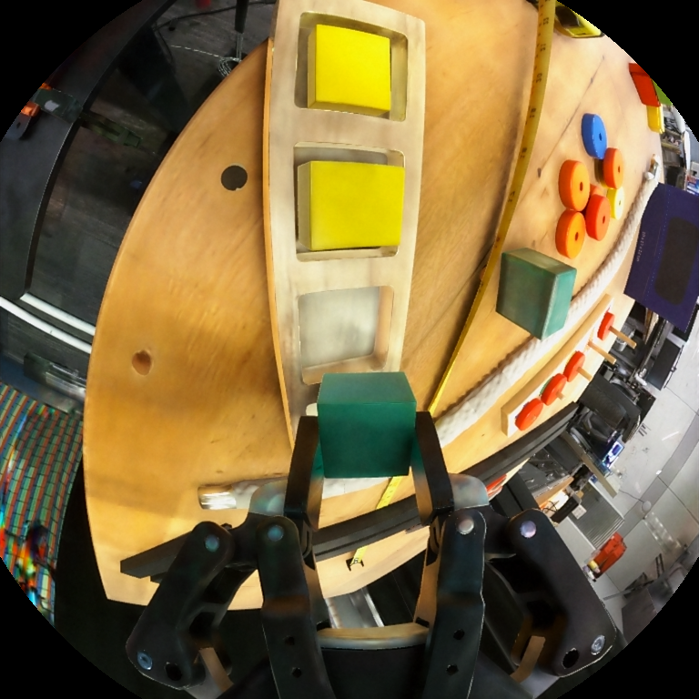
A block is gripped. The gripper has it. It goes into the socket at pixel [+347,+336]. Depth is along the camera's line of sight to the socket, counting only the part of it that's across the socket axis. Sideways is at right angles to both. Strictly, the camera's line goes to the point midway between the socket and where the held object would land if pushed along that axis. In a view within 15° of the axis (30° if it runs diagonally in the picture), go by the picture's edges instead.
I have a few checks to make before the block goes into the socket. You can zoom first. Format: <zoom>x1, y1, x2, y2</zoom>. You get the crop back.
<zoom>180, 200, 470, 490</zoom>
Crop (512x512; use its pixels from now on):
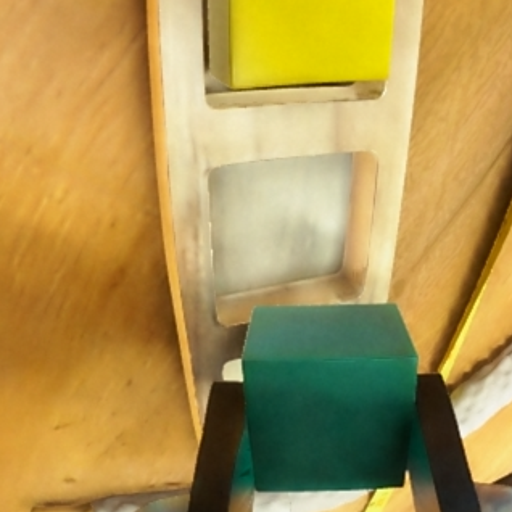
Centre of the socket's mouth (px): (296, 241)
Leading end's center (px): (326, 369)
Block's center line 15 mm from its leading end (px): (328, 407)
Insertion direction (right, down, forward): [-0.37, -0.50, 0.78]
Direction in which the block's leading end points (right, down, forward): [0.01, -0.34, 0.94]
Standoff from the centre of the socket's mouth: 14 mm
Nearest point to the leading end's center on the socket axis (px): (321, 273)
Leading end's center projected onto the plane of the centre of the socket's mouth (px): (303, 333)
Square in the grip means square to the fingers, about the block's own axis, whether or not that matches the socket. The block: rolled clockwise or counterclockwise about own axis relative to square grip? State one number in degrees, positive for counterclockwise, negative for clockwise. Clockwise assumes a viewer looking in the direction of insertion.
-1
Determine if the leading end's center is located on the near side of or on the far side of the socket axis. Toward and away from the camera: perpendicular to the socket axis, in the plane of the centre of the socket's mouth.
Far side
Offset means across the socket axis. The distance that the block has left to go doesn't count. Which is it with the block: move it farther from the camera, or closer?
Move it closer to the camera, 25 mm.
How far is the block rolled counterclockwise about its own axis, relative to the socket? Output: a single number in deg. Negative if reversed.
+1
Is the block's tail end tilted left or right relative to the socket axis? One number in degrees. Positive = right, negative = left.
-13
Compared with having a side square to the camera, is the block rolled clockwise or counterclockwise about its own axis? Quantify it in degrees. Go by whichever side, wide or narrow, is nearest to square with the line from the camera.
3° clockwise
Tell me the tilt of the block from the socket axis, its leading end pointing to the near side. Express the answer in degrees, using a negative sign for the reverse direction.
-23
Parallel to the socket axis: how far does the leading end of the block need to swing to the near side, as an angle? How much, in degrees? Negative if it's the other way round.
+23
